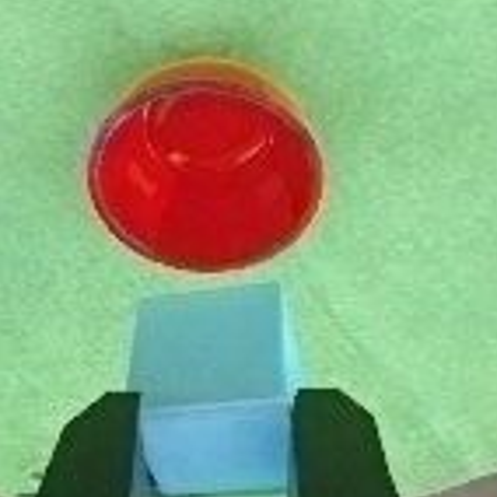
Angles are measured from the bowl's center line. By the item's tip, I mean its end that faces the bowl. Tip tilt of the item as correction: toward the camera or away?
As correction, the tip should be tilted 4° away from the camera.
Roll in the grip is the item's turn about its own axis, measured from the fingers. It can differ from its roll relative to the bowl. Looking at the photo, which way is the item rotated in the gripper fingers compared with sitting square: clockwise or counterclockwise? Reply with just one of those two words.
counterclockwise
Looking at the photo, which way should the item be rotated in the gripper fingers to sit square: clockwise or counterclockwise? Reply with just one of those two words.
clockwise
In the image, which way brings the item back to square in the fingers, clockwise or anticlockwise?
clockwise
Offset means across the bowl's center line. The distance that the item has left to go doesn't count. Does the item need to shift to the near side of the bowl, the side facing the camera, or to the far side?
near
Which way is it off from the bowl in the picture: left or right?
Right
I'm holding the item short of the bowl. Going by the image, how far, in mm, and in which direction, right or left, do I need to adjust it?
5 mm, left
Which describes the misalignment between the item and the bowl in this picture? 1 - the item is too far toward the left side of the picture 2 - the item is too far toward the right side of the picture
2
